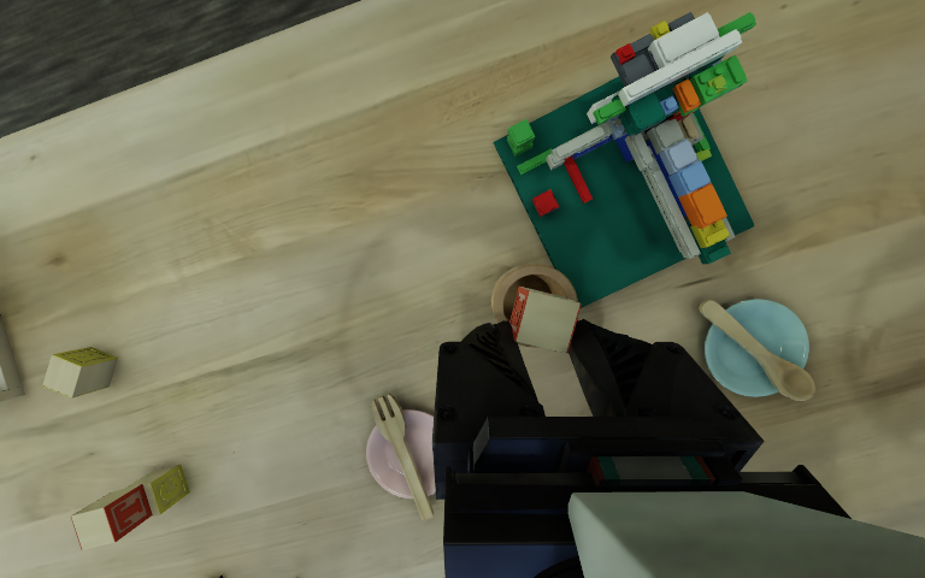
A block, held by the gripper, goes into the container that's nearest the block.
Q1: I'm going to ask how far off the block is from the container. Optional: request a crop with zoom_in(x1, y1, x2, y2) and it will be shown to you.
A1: zoom_in(450, 240, 590, 380)
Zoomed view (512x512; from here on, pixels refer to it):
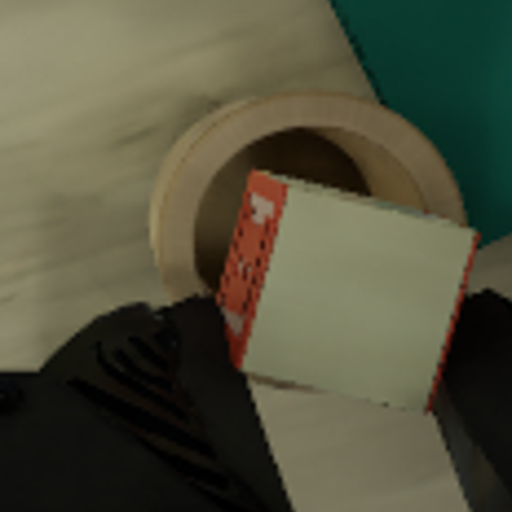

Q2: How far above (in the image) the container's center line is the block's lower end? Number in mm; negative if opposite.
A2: -2.7

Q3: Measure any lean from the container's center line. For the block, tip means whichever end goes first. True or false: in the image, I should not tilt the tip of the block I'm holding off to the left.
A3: True

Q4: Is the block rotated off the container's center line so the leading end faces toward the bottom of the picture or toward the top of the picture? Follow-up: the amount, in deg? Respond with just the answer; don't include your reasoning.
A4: up, 2.6°

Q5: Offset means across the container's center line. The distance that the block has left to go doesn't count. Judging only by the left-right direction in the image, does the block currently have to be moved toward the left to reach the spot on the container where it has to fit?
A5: No

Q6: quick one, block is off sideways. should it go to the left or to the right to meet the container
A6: to the right

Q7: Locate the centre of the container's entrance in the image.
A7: [312, 242]

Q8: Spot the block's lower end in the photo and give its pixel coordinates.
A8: [314, 269]

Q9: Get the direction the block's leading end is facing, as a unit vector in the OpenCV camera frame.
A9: [0.00, -0.09, 1.00]

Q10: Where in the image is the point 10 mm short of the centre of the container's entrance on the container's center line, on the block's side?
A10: [321, 248]

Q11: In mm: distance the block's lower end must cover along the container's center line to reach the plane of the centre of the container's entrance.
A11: Can't tell exactly from nearly end-on: probably 8 to 33 mm. A side view would settle it.

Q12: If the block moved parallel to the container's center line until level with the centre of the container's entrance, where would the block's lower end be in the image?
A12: [297, 256]
